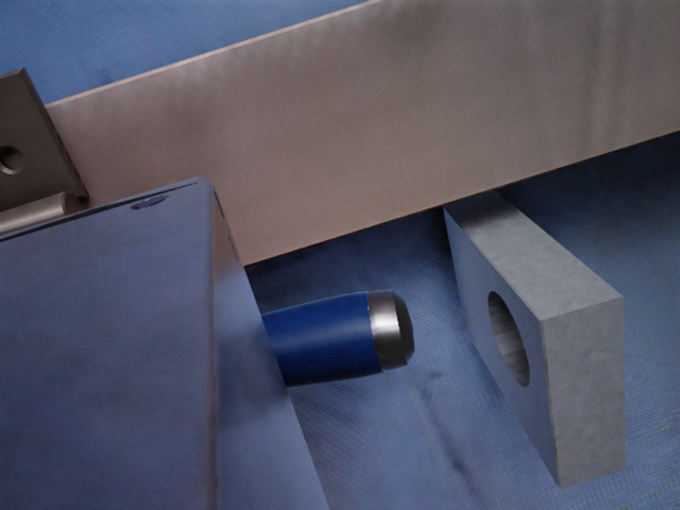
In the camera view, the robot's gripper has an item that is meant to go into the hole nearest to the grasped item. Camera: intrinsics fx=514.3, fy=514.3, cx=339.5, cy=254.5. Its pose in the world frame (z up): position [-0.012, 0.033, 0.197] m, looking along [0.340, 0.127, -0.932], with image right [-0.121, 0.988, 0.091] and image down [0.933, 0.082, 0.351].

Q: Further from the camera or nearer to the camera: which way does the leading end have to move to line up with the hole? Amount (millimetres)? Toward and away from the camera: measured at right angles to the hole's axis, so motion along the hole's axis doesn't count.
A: Further, 3 mm
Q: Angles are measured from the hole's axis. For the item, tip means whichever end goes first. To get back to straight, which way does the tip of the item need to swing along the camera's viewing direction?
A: Away from the camera
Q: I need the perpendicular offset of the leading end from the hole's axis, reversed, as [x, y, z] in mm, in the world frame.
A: [11.1, 4.6, 4.3]
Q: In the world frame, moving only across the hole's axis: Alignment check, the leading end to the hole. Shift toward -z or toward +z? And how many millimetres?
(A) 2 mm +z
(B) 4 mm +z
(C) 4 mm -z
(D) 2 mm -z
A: B
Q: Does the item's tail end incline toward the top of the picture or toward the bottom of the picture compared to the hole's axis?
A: Up
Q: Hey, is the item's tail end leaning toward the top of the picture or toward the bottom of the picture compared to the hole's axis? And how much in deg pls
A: Up, 5.9 degrees
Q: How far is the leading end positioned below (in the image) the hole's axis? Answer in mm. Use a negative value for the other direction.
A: -12
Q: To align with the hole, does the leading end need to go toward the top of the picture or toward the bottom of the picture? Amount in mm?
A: Down, 12 mm
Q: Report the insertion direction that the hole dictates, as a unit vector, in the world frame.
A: [-0.39, 0.92, 0.00]
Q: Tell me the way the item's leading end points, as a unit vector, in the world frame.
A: [-0.35, 0.93, 0.13]
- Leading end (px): (412, 324)
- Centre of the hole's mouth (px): (507, 338)
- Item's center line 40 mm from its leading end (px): (291, 347)
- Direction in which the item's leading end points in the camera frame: [0.97, -0.20, -0.12]
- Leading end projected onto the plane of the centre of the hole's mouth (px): (496, 299)
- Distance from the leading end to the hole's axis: 13 mm
